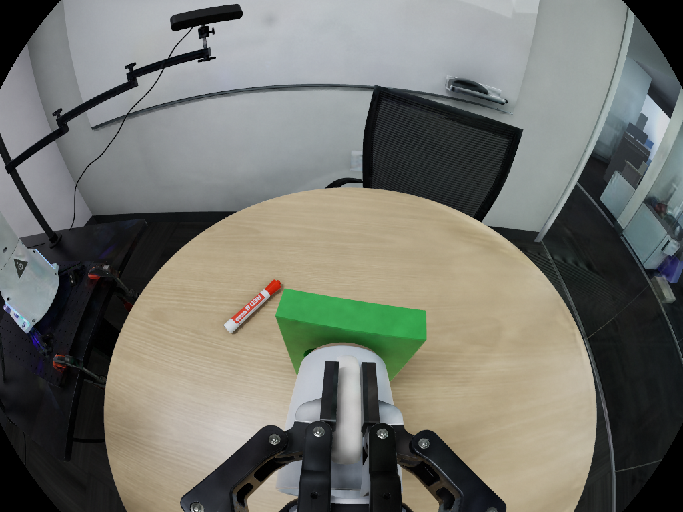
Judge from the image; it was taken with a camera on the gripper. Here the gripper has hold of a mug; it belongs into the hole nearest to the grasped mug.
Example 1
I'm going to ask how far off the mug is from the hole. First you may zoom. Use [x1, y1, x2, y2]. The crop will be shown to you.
[160, 202, 470, 512]
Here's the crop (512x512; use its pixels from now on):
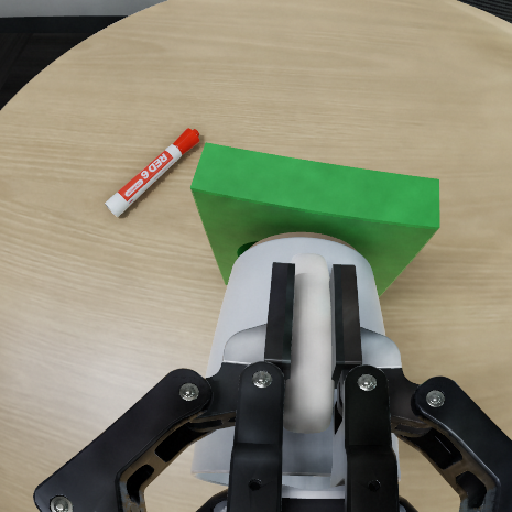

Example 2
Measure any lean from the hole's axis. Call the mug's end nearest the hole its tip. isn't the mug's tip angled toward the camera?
no

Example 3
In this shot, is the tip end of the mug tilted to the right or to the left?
It's tilted to the left.

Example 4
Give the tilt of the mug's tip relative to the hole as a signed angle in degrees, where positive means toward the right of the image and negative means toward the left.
-6°

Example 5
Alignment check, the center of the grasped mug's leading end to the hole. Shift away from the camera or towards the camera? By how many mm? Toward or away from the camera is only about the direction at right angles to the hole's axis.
Can't tell exactly from this view: probably between 23.0 mm away and 34.0 mm away. A closer look or another angle would help.

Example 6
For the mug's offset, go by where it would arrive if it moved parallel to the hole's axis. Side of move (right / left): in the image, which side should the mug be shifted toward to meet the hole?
Left

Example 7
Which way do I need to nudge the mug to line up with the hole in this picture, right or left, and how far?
Left, 2.1 mm
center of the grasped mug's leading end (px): (302, 269)
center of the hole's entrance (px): (299, 265)
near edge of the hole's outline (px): (303, 243)
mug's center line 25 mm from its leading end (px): (301, 306)
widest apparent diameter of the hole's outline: 127 px
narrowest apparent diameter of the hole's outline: 40 px
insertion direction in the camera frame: [0.16, -0.74, 0.66]
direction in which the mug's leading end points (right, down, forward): [0.03, -0.53, 0.85]
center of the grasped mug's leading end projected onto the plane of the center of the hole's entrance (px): (305, 250)
